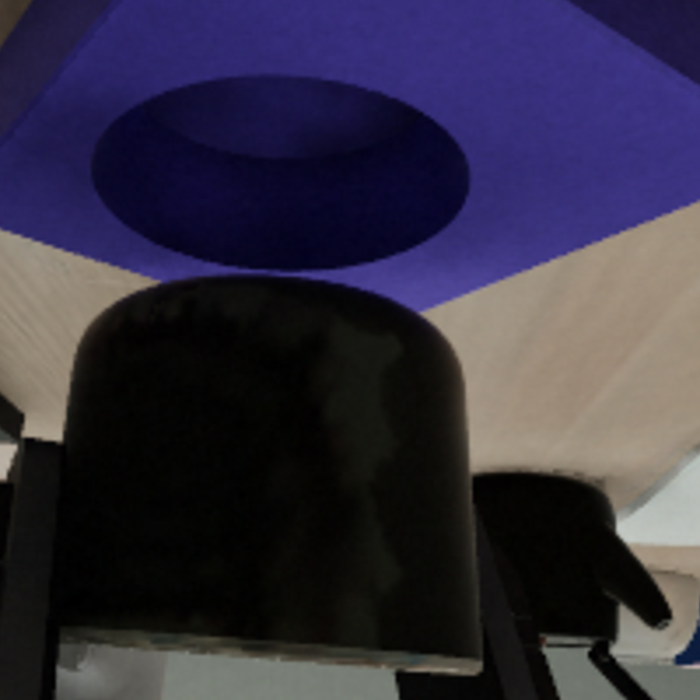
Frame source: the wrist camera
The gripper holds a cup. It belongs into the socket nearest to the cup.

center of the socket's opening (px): [277, 191]
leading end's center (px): [267, 334]
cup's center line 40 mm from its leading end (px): [256, 623]
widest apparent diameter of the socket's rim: 379 px
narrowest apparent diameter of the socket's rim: 195 px
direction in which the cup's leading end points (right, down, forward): [0.07, -0.87, 0.48]
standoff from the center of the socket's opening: 23.2 mm
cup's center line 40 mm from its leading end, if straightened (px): [256, 623]
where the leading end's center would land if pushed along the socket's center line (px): [272, 204]
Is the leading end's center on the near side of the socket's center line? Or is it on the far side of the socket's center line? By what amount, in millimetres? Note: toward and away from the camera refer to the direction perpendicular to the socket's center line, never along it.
far side, 4.3 mm
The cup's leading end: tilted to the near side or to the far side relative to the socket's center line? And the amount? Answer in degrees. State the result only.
near side, 2°
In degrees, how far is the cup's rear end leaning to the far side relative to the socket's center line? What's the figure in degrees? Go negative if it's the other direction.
2
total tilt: 2°
